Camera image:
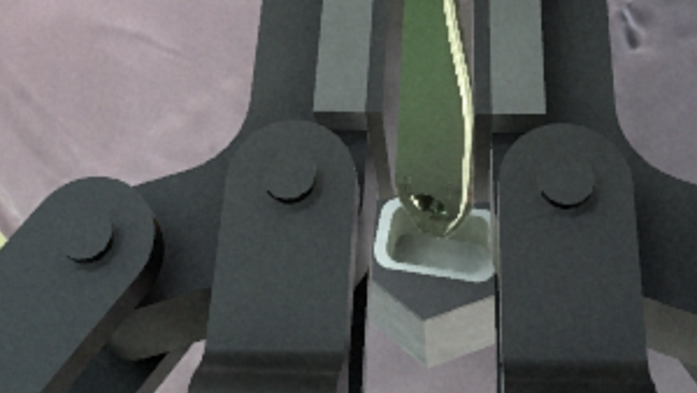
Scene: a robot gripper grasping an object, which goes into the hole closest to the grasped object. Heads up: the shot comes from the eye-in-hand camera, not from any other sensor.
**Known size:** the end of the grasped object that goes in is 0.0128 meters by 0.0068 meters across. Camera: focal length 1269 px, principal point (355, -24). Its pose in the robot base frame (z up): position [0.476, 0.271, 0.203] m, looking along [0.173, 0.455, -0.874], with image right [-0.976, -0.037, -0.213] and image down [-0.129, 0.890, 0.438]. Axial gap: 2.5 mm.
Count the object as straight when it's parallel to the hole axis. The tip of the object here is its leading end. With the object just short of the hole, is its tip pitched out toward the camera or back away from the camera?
Out toward the camera

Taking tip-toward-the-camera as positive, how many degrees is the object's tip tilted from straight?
5 degrees

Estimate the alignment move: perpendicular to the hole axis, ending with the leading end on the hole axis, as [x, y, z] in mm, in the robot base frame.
[-0.2, 0.9, 1.7]

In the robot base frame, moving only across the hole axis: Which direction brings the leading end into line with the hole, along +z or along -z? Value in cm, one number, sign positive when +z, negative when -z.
0.2

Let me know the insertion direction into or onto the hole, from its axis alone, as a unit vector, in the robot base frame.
[0.00, 0.88, -0.48]

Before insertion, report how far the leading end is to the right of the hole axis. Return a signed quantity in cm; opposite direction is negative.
0.0

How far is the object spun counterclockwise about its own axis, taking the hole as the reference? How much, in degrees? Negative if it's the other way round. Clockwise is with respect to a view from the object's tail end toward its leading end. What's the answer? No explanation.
-11

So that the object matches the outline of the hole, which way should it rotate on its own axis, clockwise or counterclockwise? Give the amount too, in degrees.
counterclockwise, 11 degrees

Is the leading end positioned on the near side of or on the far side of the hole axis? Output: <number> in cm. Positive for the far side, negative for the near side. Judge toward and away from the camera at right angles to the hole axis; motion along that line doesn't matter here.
0.2

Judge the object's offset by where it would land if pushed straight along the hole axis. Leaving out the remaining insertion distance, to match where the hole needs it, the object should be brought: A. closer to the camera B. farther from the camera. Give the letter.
A
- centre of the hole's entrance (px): (437, 238)
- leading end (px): (438, 221)
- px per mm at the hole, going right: 6.2
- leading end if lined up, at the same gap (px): (437, 232)
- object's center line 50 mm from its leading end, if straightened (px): (432, 60)
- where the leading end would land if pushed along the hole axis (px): (438, 227)
